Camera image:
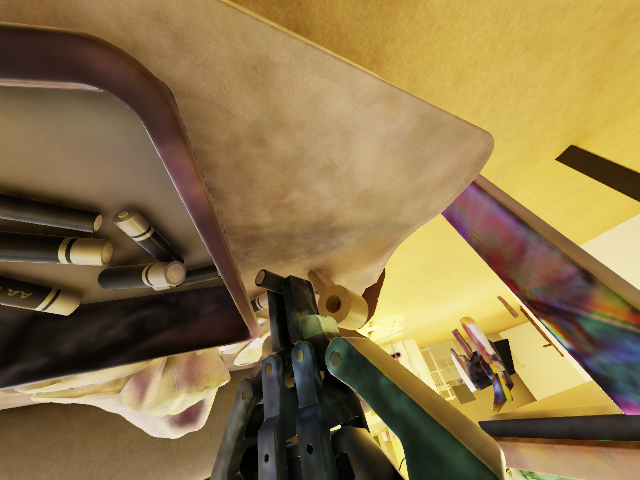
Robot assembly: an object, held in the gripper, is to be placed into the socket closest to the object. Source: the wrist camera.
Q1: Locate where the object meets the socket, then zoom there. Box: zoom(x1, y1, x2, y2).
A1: zoom(250, 250, 350, 350)
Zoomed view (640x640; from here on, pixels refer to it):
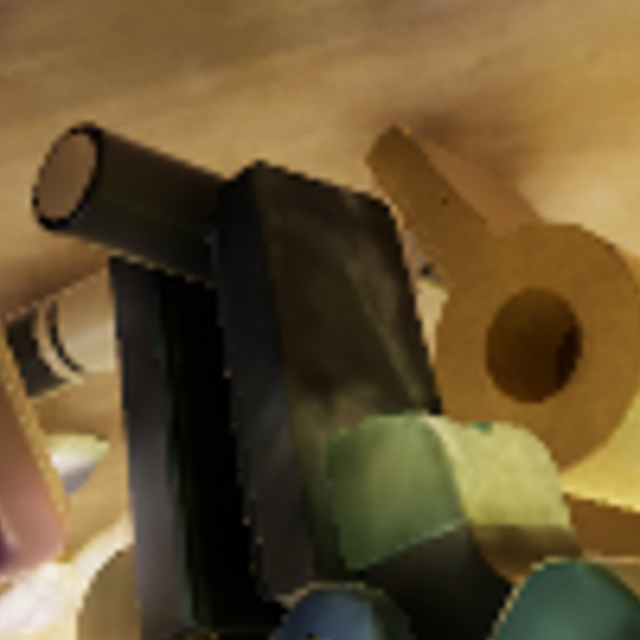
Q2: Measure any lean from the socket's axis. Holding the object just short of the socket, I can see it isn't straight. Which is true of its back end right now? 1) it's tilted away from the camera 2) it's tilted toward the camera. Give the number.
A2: 1
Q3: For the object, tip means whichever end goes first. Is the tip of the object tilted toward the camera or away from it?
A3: toward
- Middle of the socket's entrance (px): (532, 344)
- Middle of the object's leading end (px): (392, 294)
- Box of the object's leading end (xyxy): [358, 248, 428, 341]
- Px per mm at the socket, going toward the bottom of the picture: 8.2
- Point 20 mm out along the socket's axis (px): (438, 308)
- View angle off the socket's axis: 35°
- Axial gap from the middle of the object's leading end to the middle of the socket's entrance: 28.3 mm
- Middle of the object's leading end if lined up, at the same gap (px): (395, 292)
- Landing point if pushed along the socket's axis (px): (530, 346)
